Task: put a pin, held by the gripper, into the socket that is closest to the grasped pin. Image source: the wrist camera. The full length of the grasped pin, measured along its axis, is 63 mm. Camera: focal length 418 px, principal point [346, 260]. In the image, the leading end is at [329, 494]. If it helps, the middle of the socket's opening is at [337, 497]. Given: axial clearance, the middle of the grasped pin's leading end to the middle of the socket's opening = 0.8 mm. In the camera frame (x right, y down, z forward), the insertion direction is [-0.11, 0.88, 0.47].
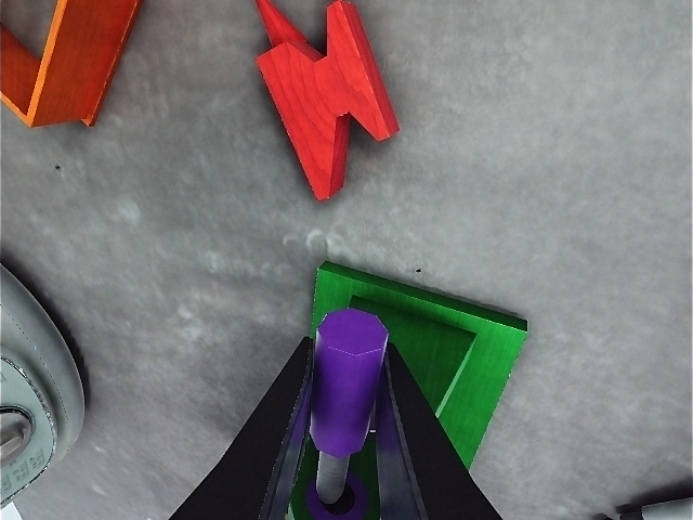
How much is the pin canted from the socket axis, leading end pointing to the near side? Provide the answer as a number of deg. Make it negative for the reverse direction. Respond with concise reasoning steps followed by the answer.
If it were straight, the pin would be seen about 33° from end-on
It's seen about 29° from end-on
Its tail end leans 33 - 29 = 4° to the near side, so its leading end points to the far side
Final answer: -4
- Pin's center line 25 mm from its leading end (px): [336, 441]
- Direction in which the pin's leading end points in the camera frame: [-0.10, 0.84, 0.53]
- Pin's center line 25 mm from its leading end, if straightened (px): [337, 435]
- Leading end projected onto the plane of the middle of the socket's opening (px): [328, 495]
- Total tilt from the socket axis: 4°
